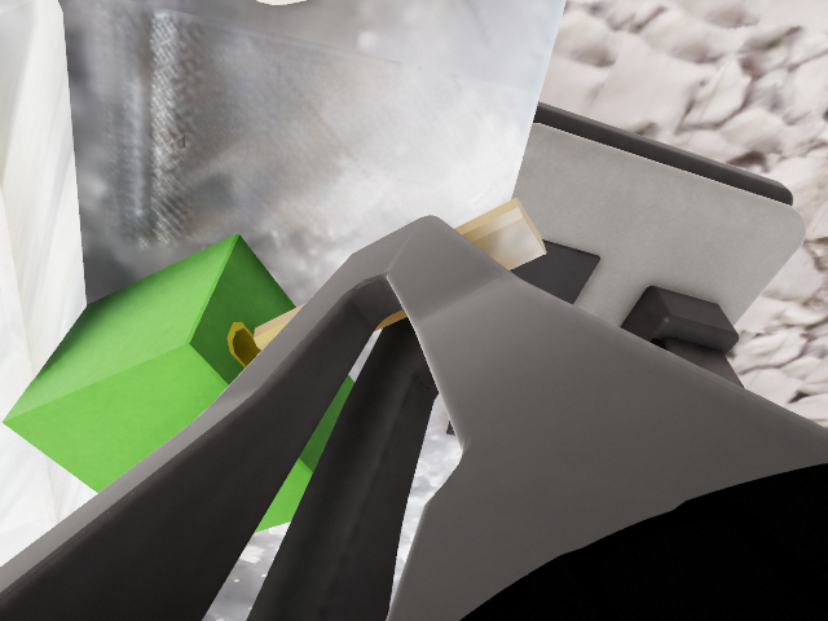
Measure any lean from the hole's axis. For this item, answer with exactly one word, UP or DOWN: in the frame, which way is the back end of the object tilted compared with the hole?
UP
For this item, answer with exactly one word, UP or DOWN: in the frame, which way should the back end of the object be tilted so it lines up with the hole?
DOWN
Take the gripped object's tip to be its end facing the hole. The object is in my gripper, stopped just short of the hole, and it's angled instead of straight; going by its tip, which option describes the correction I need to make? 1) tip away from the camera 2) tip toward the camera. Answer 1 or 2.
2
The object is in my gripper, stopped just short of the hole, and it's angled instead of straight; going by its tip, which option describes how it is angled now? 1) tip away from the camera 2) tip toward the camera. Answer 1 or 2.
1
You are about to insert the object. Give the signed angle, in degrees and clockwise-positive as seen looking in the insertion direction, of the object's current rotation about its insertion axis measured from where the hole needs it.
-9°
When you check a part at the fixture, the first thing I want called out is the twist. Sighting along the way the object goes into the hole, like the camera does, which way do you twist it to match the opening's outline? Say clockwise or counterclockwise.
clockwise
